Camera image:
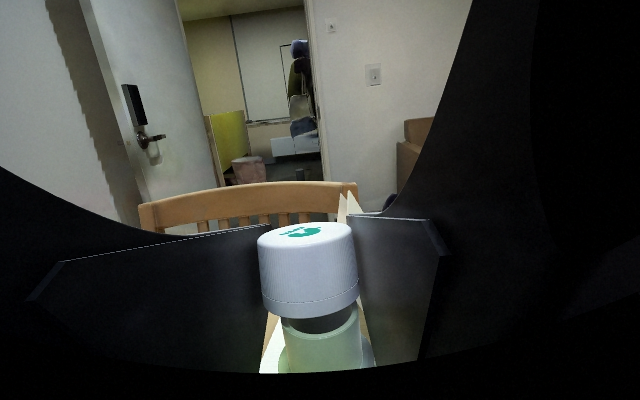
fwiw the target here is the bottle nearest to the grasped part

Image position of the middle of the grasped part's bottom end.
x=312, y=293
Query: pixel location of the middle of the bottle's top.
x=319, y=309
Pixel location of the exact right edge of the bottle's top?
x=357, y=303
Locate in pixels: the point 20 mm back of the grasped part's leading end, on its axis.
x=304, y=233
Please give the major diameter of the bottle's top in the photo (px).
79 px
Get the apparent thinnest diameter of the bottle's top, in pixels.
52 px
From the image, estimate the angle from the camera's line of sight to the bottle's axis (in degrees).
52.0°
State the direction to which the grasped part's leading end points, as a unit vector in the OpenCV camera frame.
[0.12, 0.99, 0.12]
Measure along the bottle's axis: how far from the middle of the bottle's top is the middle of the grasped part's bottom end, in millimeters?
5.1 mm
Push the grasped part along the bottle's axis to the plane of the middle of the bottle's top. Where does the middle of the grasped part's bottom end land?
x=313, y=307
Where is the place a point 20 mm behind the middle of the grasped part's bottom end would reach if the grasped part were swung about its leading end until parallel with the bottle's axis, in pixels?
x=303, y=237
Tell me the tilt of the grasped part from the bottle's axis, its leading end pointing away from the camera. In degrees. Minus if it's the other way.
-11.2
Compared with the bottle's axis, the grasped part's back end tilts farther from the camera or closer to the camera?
farther
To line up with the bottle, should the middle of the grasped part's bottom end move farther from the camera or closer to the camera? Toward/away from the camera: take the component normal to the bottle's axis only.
closer
